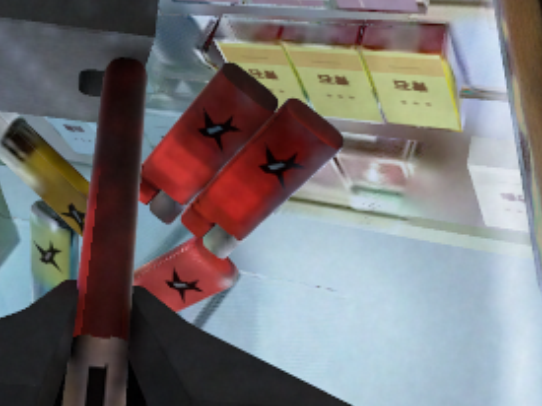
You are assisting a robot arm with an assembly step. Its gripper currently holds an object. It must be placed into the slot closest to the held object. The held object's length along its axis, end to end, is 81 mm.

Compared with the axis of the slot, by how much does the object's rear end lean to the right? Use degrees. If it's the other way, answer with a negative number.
0

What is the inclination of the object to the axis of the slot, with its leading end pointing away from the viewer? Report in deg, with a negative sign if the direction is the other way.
25

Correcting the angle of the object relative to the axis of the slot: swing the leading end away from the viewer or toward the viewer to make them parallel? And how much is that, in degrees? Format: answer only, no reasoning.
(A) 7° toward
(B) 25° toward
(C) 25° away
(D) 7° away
B

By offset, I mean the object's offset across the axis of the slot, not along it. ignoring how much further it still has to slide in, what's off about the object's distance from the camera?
it's too close

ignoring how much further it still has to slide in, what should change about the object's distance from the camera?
make it farther

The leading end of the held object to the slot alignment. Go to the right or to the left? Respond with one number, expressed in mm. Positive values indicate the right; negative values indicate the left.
-6.1
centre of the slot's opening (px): (99, 84)
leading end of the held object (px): (123, 88)
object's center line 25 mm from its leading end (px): (114, 177)
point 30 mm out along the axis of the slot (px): (83, 204)
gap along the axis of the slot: 5.1 mm
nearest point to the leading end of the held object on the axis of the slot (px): (96, 103)
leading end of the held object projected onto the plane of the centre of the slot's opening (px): (126, 67)
